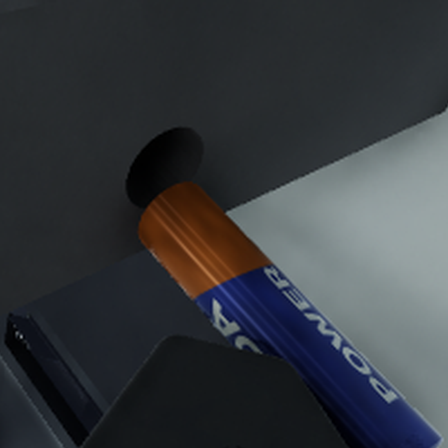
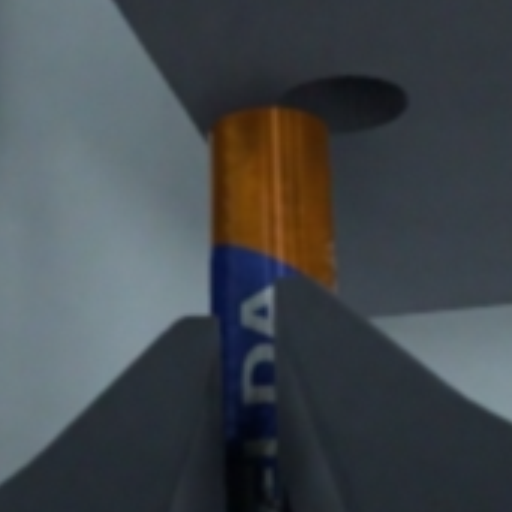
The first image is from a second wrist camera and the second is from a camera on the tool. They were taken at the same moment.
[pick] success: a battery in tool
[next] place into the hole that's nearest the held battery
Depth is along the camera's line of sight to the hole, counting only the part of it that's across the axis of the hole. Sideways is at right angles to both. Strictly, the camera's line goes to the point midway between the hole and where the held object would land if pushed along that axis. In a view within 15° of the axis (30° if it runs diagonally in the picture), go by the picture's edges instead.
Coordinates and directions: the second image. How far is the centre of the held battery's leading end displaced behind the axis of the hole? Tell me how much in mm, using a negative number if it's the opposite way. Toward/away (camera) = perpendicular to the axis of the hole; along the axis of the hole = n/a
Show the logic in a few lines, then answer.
The second image: leading end at (267, 118), hole at (341, 106)
The first image: leading end at (164, 208), hole at (165, 169)
Let g be the gap along the axis, d the offset away from the second image's camera, and s the offset to the right in the second image
s ≈ -6.4 mm
In the second image it looks 0.6 mm out along the axis: 0.9 g + 0.43 d + 0.01 s = 0.6
In the first image it looks -3.6 mm across the axis (right is positive): 0.69 d + 0.73 s = -3.6
Solving: g = 0.0 mm, d = 1.6 mm
Answer: 1.6
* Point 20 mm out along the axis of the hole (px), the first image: (272, 279)
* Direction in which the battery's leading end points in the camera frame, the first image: [-0.61, -0.71, 0.35]
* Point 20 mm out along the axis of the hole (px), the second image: (358, 336)
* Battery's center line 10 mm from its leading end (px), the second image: (271, 227)
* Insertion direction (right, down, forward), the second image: [-0.04, -0.89, 0.45]
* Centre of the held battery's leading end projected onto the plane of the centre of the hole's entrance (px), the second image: (267, 118)
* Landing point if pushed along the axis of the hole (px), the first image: (164, 208)
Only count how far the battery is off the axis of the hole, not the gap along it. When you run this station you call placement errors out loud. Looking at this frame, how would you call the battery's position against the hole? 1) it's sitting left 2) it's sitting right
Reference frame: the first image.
1
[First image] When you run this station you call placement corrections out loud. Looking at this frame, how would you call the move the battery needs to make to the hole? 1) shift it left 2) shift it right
2
